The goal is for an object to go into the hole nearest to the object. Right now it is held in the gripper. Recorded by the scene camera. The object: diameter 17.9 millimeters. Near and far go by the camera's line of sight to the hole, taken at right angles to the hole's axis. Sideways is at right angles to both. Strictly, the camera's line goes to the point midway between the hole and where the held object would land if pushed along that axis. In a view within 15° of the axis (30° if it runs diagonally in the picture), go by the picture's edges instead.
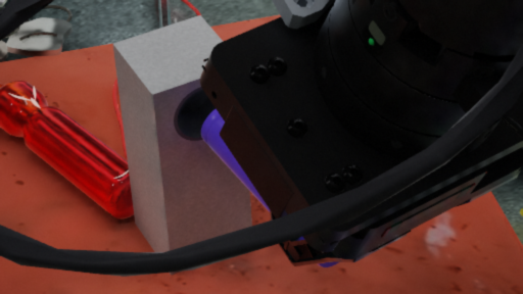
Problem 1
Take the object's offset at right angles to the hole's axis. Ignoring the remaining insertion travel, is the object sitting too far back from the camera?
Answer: Yes.
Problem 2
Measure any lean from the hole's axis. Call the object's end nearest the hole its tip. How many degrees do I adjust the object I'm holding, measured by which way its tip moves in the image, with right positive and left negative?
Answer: 3°
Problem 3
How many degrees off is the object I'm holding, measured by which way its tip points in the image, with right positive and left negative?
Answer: -3°
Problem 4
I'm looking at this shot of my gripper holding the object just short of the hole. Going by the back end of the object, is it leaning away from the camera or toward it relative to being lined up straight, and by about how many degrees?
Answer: Away from the camera, 14°
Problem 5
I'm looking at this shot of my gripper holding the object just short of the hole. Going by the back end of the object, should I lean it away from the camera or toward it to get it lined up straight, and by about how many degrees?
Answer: Toward the camera, 14°
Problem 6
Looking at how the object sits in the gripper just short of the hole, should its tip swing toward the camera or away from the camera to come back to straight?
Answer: Its tip should swing 14° away from the camera.
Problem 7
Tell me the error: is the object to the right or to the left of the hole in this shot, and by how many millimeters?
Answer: To the right, 2.9 millimeters
